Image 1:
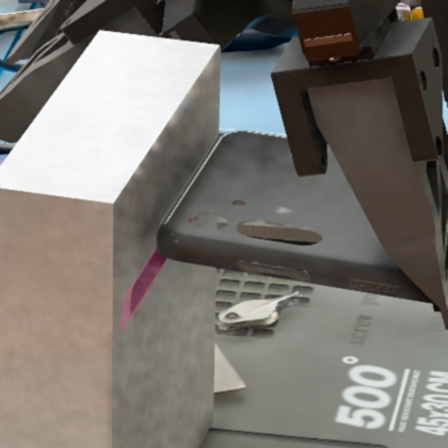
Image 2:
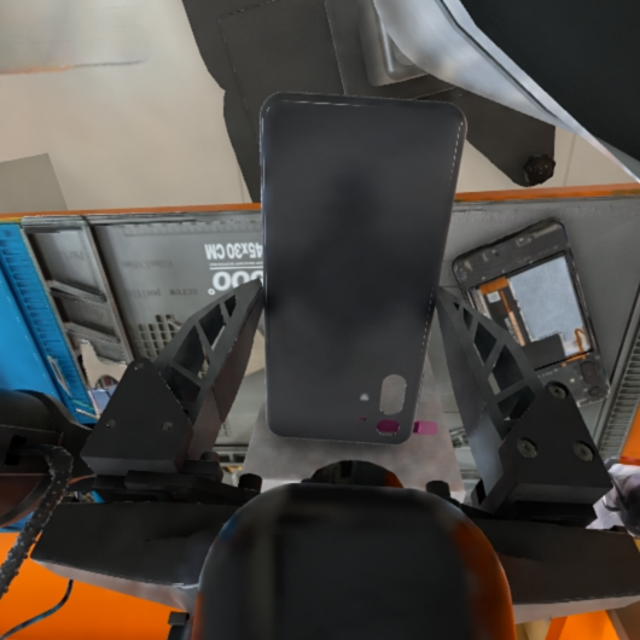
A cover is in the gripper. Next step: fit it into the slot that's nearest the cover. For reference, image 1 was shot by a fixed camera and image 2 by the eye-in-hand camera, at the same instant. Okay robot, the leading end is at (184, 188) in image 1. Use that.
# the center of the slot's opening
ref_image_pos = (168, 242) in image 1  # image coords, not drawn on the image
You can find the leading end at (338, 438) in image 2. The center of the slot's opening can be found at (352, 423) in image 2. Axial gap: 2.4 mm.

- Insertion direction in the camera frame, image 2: [-0.06, 0.90, 0.44]
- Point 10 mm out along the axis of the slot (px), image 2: (353, 409)

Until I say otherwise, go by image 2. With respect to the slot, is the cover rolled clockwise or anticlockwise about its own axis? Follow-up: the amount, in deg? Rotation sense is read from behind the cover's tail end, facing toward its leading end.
0°
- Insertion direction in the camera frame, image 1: [-0.93, -0.15, 0.32]
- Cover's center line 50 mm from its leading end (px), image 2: (344, 360)

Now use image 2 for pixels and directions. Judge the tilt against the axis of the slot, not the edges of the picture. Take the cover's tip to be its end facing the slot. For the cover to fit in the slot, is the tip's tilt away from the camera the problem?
No

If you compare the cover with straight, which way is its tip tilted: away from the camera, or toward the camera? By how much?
Toward the camera, 2 degrees
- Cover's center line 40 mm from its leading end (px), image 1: (319, 210)

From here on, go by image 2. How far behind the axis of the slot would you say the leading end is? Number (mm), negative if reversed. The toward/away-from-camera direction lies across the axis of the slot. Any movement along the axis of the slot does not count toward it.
-14.5

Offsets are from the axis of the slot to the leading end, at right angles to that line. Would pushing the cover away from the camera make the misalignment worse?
No
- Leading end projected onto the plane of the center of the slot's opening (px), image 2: (338, 442)
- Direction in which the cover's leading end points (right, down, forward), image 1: [-0.93, -0.17, 0.31]
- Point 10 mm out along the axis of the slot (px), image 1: (202, 247)
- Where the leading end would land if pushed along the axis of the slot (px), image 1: (176, 187)

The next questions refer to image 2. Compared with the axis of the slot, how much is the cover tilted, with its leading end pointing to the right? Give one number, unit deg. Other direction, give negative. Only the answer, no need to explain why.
0

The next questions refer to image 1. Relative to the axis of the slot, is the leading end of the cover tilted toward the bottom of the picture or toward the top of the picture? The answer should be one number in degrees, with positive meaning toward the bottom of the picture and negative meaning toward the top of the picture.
-1
